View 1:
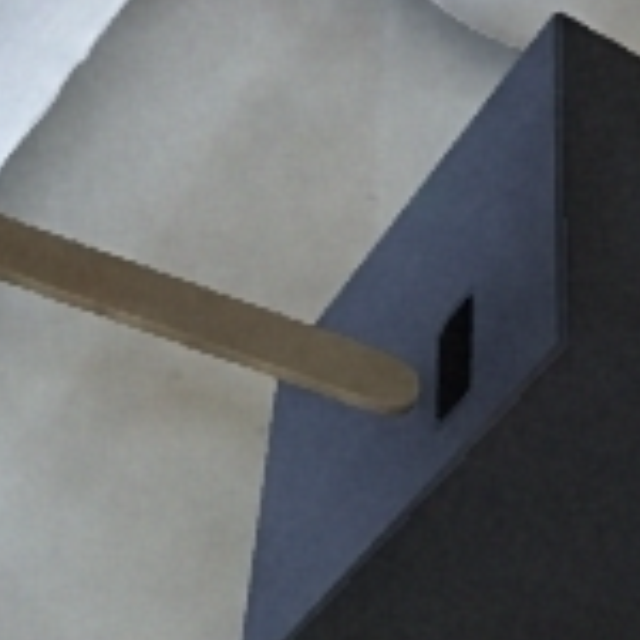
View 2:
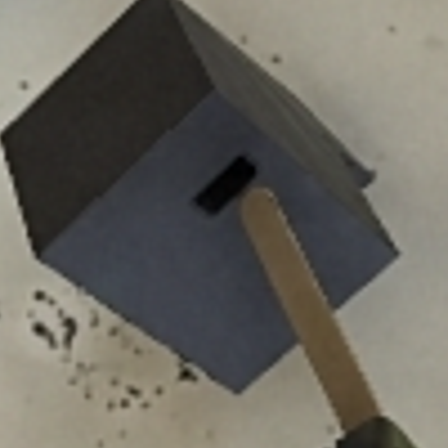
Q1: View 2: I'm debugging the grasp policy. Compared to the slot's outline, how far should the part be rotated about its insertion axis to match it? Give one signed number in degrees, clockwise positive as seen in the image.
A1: 8°
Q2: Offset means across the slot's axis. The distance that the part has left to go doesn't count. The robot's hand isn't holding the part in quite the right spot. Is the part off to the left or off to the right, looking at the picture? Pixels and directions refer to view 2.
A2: It's off to the right.
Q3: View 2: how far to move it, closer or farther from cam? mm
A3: closer, 2.1 mm
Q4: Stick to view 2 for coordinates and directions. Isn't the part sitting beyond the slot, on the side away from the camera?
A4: Yes
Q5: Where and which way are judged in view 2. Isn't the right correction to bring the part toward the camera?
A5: Yes
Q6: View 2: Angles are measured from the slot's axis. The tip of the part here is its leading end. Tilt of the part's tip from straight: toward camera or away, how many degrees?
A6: Toward, 10°
